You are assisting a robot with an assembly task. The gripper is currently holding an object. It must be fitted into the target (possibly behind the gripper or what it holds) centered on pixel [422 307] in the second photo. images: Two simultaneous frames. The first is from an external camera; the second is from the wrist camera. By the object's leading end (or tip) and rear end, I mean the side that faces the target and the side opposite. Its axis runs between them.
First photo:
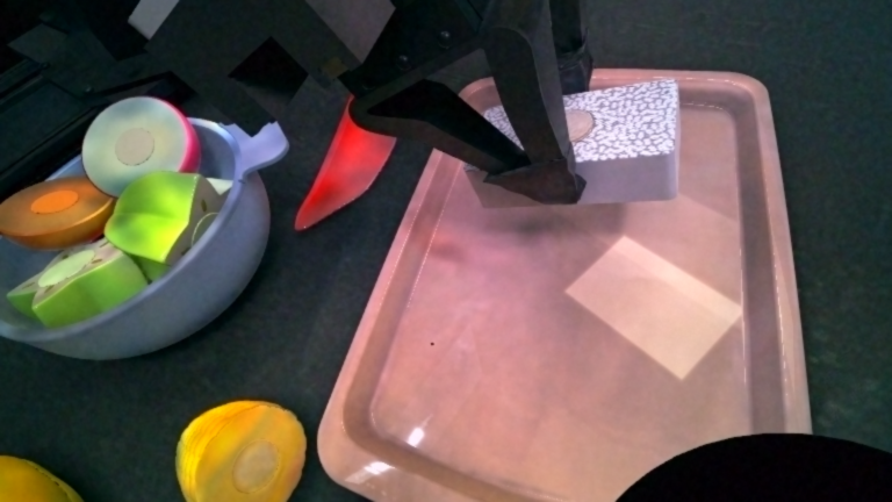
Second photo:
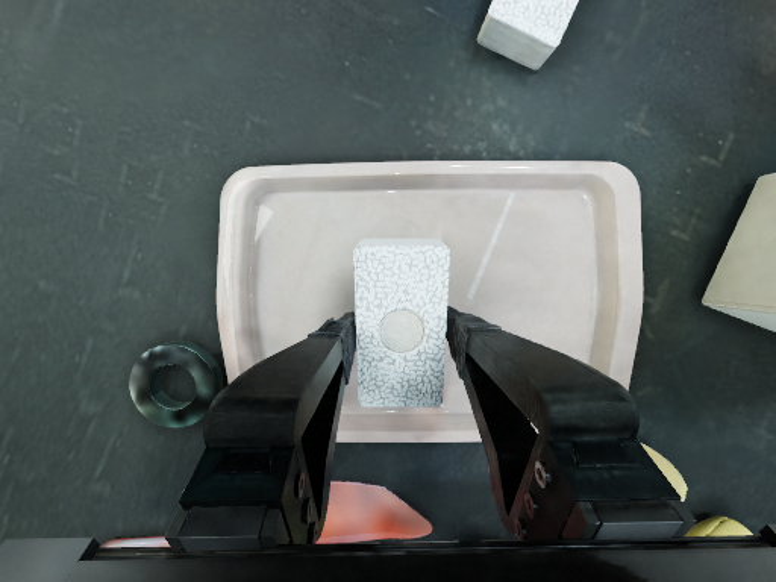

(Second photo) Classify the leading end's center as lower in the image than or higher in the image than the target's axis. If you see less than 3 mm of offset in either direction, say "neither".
neither

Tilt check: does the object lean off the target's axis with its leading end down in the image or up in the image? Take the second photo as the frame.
Up

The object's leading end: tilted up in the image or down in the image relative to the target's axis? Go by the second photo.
Up

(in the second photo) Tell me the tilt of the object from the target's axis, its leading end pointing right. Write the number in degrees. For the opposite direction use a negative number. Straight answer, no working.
0

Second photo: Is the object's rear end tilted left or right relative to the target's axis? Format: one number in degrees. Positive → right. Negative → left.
0
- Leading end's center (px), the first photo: (576, 169)
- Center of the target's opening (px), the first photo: (570, 233)
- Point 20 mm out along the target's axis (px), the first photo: (569, 201)
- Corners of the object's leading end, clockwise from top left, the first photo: (501, 146), (681, 126), (677, 200), (480, 209)
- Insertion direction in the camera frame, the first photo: [0.23, 0.58, 0.78]
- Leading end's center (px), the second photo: (400, 314)
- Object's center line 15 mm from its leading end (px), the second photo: (401, 327)
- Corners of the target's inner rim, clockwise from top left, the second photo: (225, 179), (622, 176), (605, 426), (239, 428)
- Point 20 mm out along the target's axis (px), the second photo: (427, 314)
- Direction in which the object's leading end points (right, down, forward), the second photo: [0.01, -0.28, 0.96]
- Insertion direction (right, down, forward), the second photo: [0.00, -0.11, 0.99]
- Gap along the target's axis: 23.7 mm
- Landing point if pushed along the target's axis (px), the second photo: (398, 306)
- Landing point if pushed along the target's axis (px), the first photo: (577, 209)

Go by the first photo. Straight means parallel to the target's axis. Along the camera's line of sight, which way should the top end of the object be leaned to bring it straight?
Toward the camera

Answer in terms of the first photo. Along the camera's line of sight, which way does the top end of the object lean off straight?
Away from the camera
